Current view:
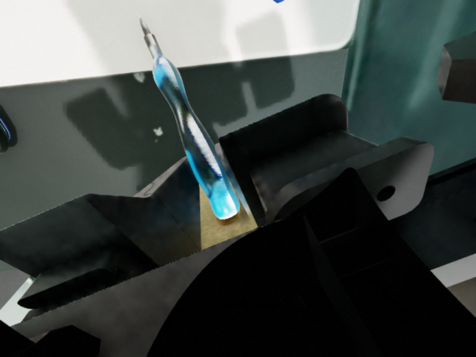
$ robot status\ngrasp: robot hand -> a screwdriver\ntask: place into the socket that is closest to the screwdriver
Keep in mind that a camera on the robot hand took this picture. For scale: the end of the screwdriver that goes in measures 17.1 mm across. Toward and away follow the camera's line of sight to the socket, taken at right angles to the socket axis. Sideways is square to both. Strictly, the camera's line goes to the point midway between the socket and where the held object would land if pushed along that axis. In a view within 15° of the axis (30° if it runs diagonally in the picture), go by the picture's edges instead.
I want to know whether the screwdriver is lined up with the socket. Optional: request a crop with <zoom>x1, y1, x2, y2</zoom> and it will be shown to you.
<zoom>110, 120, 300, 310</zoom>
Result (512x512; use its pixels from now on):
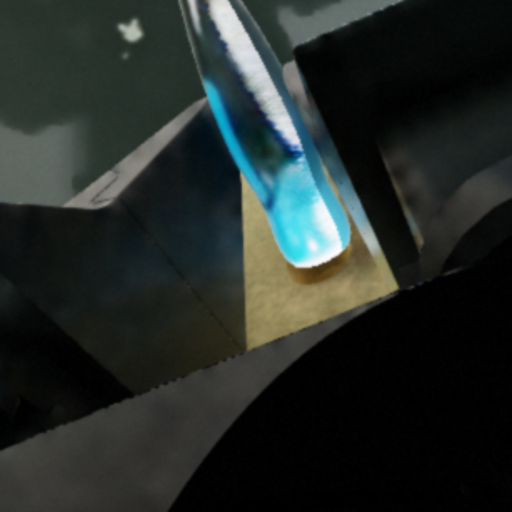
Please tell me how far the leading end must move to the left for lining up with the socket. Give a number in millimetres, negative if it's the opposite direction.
+1.3
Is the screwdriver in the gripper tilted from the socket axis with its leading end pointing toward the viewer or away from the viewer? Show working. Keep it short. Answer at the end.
If it were straight, the screwdriver would be seen about 51° from end-on
It's seen about 73° from end-on
Its tail end leans 73 - 51 = 22° away from the viewer, so its leading end points toward the viewer
Final answer: toward
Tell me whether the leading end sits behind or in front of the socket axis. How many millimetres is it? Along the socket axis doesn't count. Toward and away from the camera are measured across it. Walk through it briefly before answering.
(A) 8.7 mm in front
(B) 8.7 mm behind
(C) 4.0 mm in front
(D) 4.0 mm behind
Leading end at [324, 255], socket at [318, 256]
Gap along the axis ≈ 6.5 mm
Pushed straight in, it lands at [334, 274]
Its miss has a component of 23.3 px toward the viewer
Scale that way ≈ 2.67 px/mm
Offset = 23.3 / 2.67 = 8.7 mm
Final answer: A
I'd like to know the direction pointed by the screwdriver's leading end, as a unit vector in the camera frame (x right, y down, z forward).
[0.39, 0.91, 0.14]
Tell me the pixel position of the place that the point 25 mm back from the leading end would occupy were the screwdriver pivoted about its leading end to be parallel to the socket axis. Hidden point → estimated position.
[279, 172]
